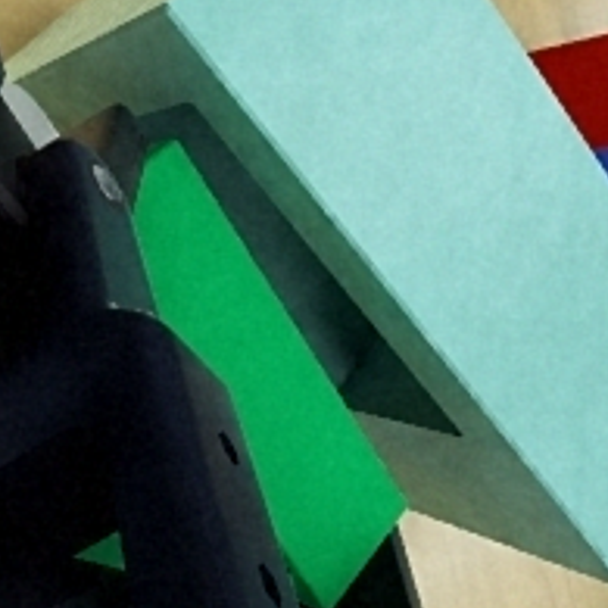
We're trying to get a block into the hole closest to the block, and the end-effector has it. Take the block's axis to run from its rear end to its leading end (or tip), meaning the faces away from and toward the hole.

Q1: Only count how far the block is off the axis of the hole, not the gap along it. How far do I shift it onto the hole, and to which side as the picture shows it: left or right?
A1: 1 mm to the left
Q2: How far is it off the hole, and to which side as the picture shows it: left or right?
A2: 1 mm to the right
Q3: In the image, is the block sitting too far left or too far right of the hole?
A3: Right
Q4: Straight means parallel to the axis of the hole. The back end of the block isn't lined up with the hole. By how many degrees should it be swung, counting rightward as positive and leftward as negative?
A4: +5.8°
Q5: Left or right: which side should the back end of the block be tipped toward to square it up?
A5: Right
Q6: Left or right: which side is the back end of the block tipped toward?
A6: Left
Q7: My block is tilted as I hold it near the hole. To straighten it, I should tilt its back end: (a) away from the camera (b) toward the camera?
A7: a
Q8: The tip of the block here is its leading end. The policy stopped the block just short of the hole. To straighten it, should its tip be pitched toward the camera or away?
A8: Its tip should be pitched toward the camera.
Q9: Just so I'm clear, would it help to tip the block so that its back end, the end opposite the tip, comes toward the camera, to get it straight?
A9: No
